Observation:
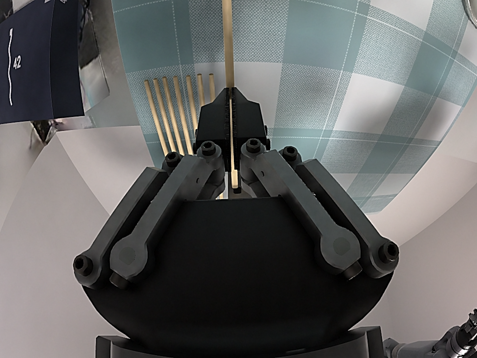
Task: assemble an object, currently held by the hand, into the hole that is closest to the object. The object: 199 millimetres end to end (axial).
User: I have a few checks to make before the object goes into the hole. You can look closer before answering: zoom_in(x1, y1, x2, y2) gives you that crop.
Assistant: zoom_in(190, 130, 290, 230)
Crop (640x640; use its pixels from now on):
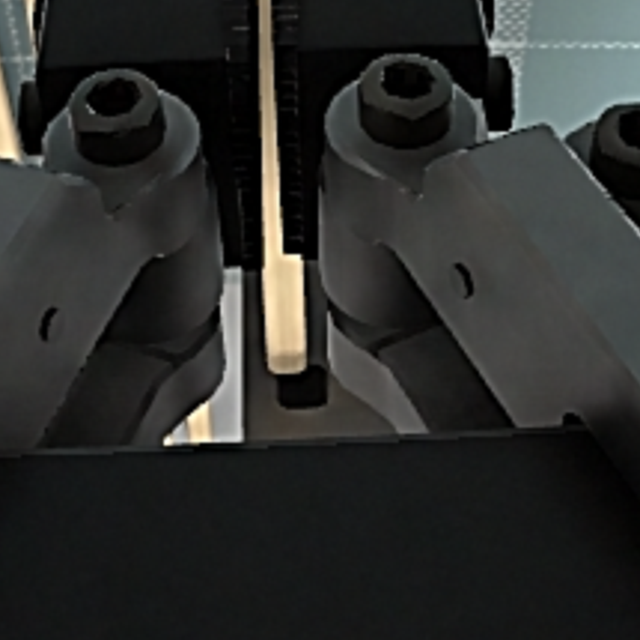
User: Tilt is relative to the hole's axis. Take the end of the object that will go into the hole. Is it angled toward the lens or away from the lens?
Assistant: Toward the lens
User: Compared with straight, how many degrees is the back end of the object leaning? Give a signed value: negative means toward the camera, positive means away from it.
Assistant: +3°
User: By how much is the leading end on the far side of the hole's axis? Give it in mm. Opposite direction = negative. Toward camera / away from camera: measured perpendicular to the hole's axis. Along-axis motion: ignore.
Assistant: 3.3
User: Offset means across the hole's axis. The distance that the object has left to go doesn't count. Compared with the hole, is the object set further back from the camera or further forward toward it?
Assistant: Further back
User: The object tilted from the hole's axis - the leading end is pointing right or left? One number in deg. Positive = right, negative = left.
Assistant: 1
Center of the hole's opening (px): (302, 386)
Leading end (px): (286, 360)
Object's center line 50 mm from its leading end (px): (274, 95)
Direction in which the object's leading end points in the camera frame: [0.02, 0.66, 0.75]
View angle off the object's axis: 39°
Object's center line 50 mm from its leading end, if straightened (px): (282, 111)
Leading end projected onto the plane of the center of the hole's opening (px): (287, 368)
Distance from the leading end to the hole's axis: 4.0 mm
